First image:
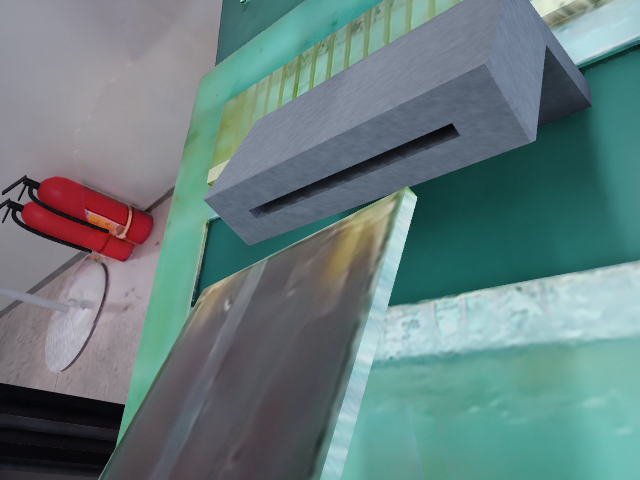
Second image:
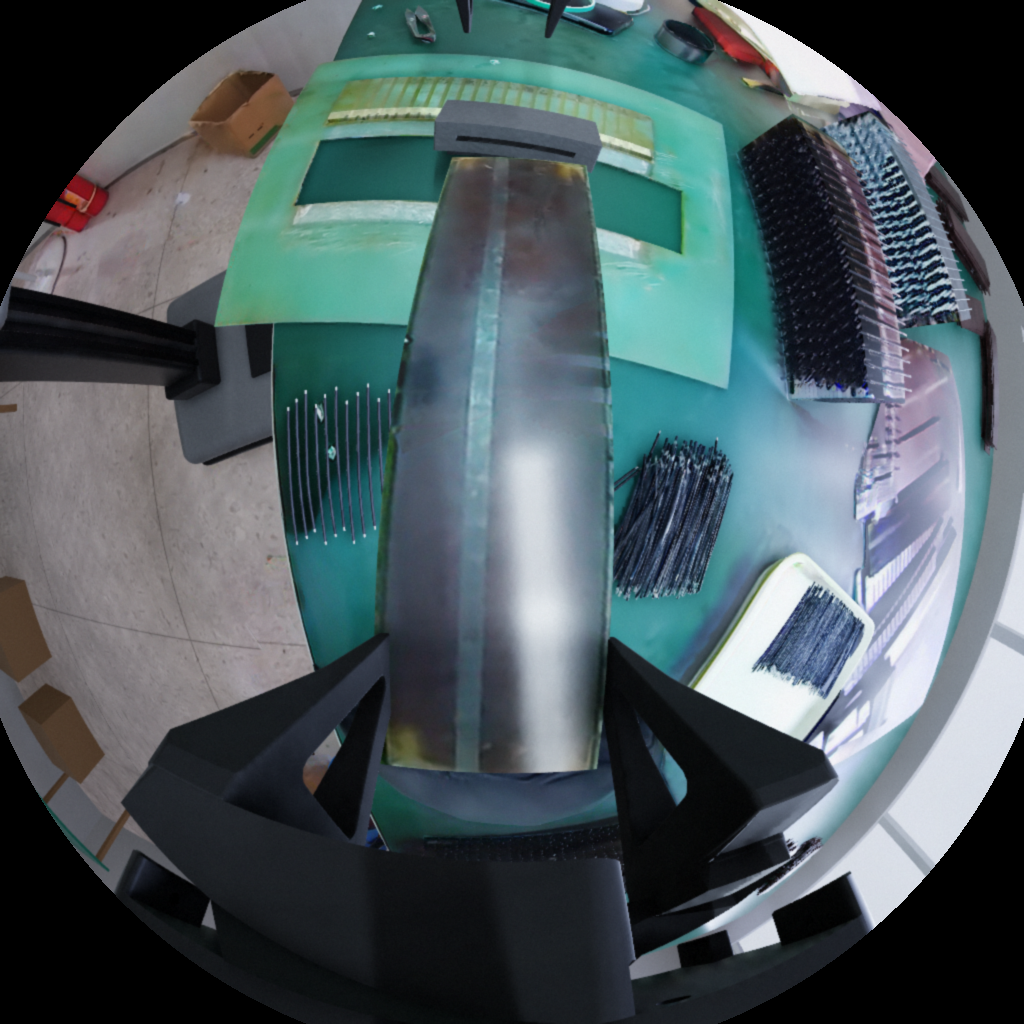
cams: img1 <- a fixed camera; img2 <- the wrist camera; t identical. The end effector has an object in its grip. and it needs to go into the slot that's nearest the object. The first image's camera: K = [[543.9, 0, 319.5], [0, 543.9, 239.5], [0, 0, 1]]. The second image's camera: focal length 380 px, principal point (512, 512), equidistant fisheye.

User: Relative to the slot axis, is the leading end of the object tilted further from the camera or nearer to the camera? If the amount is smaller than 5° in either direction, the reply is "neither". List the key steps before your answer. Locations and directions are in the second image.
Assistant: Leading end at (519, 160)
50 mm back along its center line: (515, 209)
If it were straight, that would be at (515, 207)
The difference has a component of 2.0 px further from the camera
At about 1.68 px/mm, that's 2.0 / 1.68 = 1.2 mm
Its back end leans asin(1.2 / 50) = 1° that way, so its leading end points nearer to the camera
Answer: neither
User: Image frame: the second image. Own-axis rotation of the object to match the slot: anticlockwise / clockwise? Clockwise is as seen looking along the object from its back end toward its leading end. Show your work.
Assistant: Across its leading end, its midline runs from (452, 159) to (585, 167)
Matched to the slot, that would run from (452, 153) to (584, 172)
So it's rolled about 6° anticlockwise
Answer: Clockwise
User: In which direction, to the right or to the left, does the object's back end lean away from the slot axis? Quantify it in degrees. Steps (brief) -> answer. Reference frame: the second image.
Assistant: Leading end at (519, 160)
50 mm back along its center line: (515, 209)
If it were straight, that would be at (515, 207)
The difference has a component of 0.6 px to the right
At about 2.27 px/mm, that's 0.6 / 2.27 = 0.3 mm
Its back end leans asin(0.3 / 50) = 0° that way
Answer: 0°
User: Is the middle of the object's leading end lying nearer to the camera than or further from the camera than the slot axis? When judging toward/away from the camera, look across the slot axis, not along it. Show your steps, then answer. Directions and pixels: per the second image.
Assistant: The second image: leading end at (519, 160), slot at (515, 144)
The first image: leading end at (290, 250), slot at (338, 178)
Let g be the gap along the axis, d the offset away from the second image's camera, and s the offset to the right in the second image
s ≈ 2.8 mm
In the second image it looks 9.4 mm out along the axis: 0.42 g + 0.91 d - 0.01 s = 9.4
In the first image it looks 19.1 mm out along the axis: 0.69 g + 0.34 d - 0.63 s = 19.1
Solving: g = 32.5 mm, d = -4.7 mm
Answer: Nearer
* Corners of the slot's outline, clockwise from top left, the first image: (248, 210), (452, 123), (460, 135), (256, 219)
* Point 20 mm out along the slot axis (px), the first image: (315, 230)
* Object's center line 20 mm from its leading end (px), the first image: (258, 323)
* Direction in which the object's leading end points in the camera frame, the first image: [0.30, -0.72, 0.63]
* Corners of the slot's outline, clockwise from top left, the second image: (455, 135), (575, 153), (573, 157), (455, 140)
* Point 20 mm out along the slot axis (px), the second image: (514, 157)
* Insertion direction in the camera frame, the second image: [0.05, -0.98, 0.17]
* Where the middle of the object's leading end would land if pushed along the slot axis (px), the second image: (521, 138)
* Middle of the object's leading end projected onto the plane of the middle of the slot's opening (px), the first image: (334, 161)
